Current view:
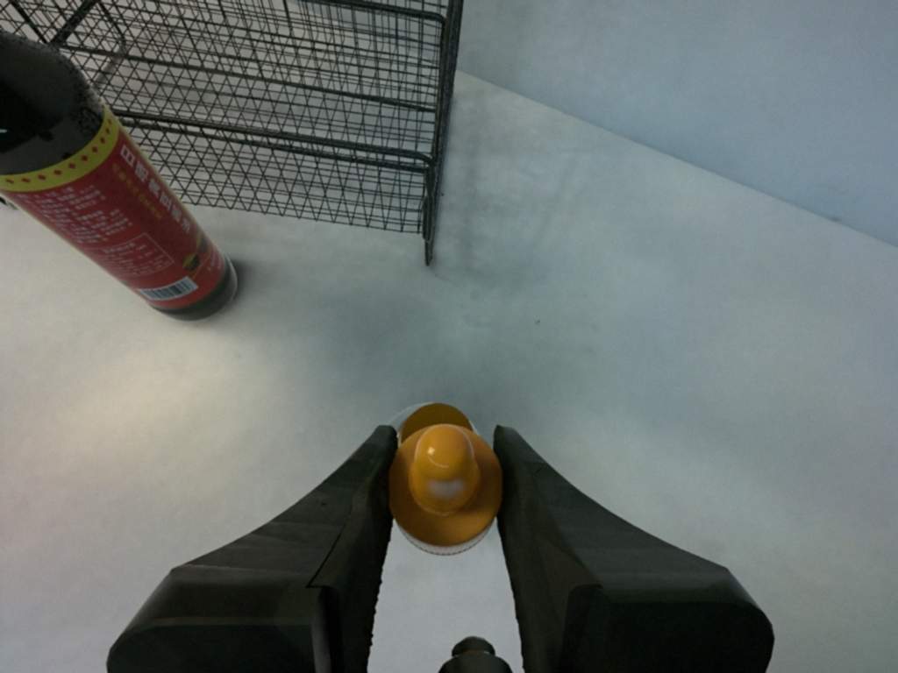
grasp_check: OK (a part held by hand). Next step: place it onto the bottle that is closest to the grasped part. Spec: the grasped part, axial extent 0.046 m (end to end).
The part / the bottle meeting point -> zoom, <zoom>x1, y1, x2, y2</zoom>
<zoom>270, 313, 630, 673</zoom>
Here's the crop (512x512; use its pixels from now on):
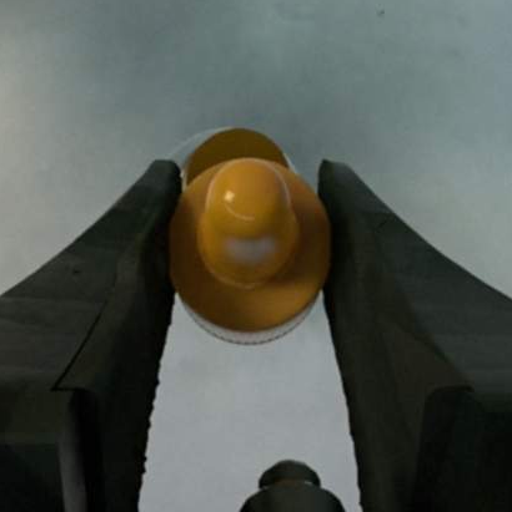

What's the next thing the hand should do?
Swing the part's top 4 degrees right and 11 degrees down in the image, pivoting on its lower end. Shift the part 1.4 mm left and 17.8 mm up in the image. Then slide it straight on.
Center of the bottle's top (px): (239, 180)
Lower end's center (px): (248, 259)
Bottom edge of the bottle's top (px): (238, 236)
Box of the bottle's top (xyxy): [186, 128, 290, 235]
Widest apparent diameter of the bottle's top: 108 px
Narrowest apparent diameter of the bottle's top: 104 px
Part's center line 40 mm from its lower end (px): (248, 201)
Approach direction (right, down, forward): [-0.09, 0.38, 0.92]
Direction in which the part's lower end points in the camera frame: [-0.01, 0.55, 0.83]
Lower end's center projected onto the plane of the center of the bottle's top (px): (244, 260)
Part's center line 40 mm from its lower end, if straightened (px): (270, 258)
